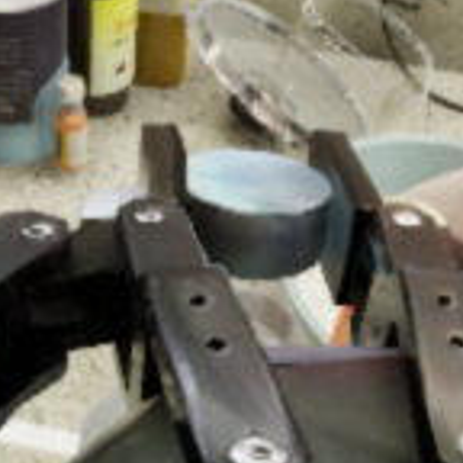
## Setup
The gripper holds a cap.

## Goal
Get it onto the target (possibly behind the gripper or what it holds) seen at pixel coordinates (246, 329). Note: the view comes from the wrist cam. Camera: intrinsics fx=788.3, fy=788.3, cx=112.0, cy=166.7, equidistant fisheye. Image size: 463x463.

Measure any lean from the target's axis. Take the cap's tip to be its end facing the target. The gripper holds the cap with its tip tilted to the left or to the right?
The tip is tilted to the right.

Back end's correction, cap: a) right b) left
a

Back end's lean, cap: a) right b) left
b

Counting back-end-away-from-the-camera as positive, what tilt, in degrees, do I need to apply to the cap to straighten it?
-18 degrees

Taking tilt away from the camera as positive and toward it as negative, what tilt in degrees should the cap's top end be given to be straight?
-18°

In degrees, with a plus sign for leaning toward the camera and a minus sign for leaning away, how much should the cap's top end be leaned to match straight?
+18°

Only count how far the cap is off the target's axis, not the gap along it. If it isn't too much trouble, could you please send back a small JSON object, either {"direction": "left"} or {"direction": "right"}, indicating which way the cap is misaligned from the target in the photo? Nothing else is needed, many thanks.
{"direction": "left"}

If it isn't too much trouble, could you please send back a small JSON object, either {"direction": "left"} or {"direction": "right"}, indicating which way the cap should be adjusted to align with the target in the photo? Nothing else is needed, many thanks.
{"direction": "right"}
